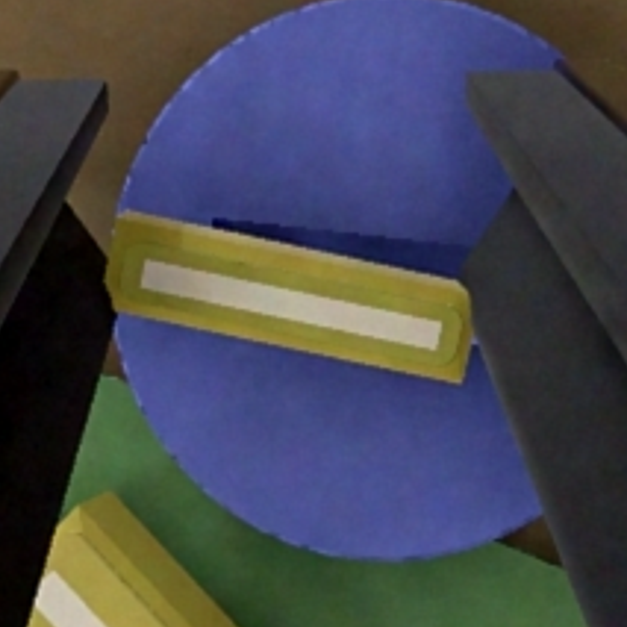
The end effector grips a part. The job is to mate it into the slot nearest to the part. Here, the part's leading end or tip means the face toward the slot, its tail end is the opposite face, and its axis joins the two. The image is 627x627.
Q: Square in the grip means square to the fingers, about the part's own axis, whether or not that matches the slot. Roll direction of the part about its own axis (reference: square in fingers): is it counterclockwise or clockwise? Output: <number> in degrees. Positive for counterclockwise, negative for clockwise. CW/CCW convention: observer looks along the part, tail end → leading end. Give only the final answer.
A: -13
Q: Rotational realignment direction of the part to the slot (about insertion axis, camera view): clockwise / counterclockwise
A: counterclockwise
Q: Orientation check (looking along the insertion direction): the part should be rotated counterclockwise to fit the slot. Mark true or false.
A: True
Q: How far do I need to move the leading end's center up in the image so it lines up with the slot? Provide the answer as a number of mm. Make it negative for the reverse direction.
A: 0.4
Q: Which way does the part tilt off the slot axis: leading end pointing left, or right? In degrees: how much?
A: 14° left
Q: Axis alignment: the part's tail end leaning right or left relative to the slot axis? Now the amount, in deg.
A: 14° right
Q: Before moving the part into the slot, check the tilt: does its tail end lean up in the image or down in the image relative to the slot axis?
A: Down
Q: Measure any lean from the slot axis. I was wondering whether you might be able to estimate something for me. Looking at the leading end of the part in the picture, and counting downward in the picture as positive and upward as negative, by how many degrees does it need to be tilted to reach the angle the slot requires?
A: +5°
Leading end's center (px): [289, 288]
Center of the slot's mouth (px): [375, 284]
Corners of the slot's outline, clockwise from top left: [212, 217], [557, 255], [544, 353], [203, 310]
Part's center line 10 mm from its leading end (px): [291, 302]
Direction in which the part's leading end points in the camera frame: [-0.02, -0.21, 0.98]
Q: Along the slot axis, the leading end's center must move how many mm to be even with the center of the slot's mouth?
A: Unclear from nearly end-on: about 2 to 17 mm. A side view would help.
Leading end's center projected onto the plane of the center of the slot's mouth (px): [303, 287]
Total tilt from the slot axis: 15°
